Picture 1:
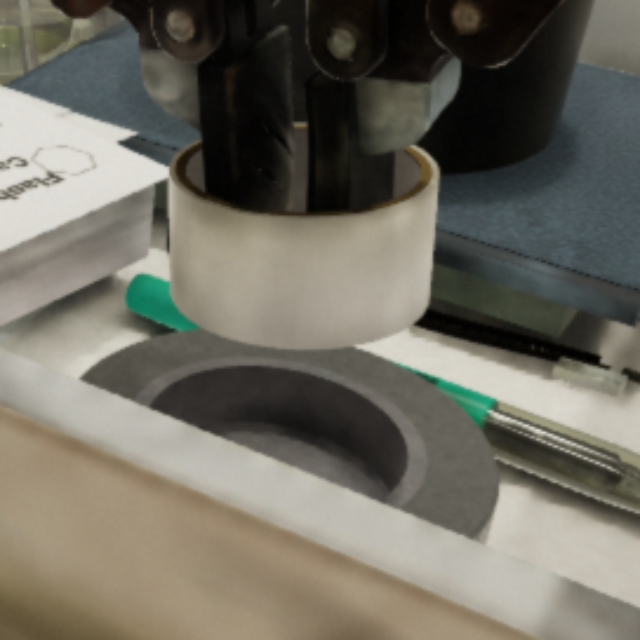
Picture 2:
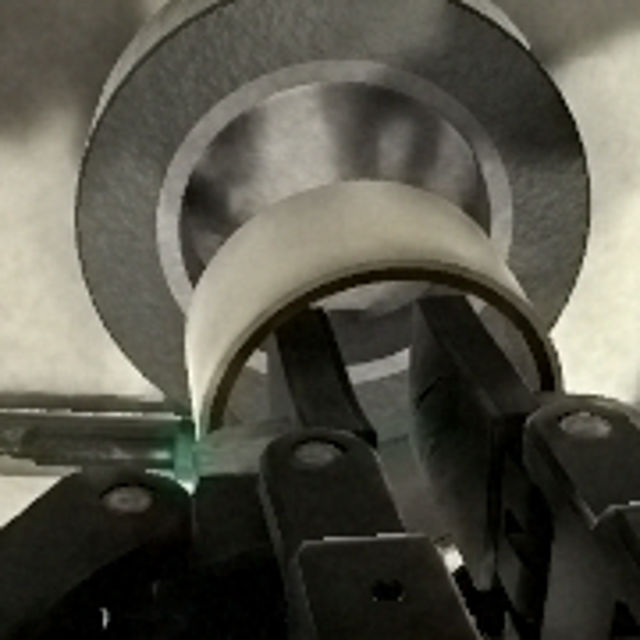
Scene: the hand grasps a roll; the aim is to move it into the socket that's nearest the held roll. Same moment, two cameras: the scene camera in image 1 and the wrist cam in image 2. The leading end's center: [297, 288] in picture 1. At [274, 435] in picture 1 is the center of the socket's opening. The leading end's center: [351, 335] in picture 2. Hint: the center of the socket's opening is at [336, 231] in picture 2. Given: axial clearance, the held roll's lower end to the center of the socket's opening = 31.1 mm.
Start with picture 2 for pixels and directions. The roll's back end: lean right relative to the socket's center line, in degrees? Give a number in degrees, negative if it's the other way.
6
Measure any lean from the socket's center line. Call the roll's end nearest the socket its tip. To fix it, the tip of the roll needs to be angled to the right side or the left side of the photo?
It needs to be angled to the right side.
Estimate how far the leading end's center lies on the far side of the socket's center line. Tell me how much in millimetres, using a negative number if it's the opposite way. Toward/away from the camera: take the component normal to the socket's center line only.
0.7
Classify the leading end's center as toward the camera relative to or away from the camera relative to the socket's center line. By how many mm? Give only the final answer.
0.7 mm away
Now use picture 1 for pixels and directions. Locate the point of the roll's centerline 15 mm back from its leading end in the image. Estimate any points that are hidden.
[300, 210]
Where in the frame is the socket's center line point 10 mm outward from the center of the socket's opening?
[281, 390]
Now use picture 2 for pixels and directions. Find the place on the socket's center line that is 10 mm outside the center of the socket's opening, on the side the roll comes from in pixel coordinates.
[340, 260]
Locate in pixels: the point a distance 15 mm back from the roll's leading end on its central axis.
[372, 393]
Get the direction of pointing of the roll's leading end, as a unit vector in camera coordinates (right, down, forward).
[-0.02, -0.39, 0.92]
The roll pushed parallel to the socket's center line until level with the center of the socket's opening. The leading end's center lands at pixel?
[336, 235]
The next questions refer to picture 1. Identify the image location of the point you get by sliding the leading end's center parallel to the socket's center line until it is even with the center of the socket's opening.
[275, 433]
